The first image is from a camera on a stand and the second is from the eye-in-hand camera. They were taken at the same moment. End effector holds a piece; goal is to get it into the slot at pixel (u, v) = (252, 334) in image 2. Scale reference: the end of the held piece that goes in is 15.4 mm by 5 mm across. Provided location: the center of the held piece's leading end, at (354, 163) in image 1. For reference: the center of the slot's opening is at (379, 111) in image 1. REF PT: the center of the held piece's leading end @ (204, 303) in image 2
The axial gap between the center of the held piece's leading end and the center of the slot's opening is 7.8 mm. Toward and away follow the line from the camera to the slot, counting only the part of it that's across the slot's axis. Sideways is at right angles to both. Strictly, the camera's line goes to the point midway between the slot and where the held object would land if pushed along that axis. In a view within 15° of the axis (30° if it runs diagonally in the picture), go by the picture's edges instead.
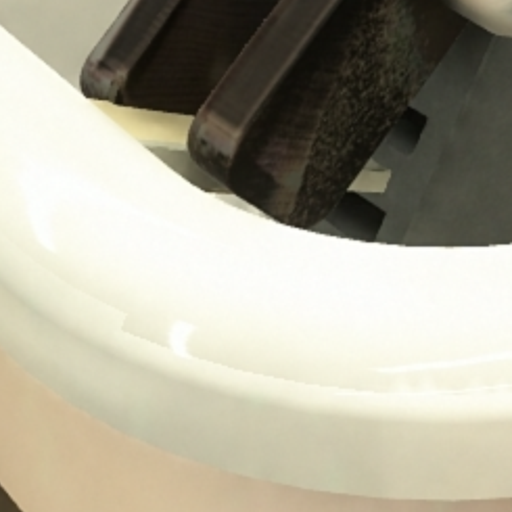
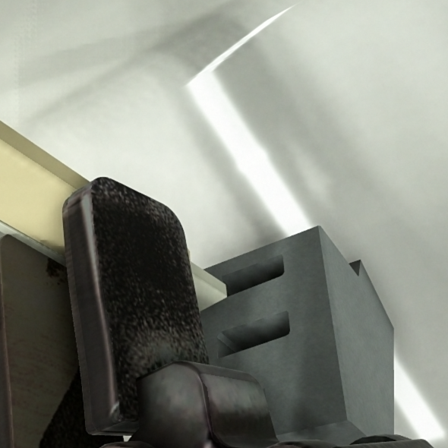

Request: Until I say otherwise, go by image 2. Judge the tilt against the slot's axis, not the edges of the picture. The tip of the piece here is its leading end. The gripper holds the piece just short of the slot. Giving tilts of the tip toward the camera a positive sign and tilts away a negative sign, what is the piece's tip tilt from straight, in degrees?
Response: +4°

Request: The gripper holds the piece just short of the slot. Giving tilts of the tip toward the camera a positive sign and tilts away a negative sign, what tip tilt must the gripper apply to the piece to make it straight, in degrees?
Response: -4°

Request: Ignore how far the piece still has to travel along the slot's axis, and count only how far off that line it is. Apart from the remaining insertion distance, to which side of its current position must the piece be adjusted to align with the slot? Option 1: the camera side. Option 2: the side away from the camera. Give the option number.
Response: 1

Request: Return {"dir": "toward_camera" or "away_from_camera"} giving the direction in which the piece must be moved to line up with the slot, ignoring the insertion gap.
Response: {"dir": "toward_camera"}

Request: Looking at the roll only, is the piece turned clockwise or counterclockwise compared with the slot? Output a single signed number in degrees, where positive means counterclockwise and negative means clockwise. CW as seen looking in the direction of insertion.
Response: 3

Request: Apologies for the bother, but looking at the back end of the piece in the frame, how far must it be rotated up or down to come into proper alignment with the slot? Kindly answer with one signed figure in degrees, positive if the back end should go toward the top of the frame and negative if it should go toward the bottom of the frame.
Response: +7°

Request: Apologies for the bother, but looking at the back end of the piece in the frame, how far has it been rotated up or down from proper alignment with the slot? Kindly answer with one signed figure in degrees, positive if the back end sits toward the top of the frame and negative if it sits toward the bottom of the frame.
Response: -7°

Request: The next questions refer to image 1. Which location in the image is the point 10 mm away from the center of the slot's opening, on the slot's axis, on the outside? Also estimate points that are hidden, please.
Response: (327, 102)

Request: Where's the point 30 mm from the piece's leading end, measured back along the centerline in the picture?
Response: (200, 149)

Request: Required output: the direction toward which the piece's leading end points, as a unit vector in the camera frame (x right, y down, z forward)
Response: [0.52, 0.07, 0.85]

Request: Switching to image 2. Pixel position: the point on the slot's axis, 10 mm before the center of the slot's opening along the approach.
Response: (226, 311)

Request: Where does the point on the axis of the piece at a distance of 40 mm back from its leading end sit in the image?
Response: (41, 203)

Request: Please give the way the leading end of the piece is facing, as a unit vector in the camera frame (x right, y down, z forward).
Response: [0.67, 0.45, 0.59]

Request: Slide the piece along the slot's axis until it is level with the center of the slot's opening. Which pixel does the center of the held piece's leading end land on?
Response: (224, 320)

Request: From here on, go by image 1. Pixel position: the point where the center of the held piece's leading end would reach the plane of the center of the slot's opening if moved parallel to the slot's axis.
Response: (394, 168)
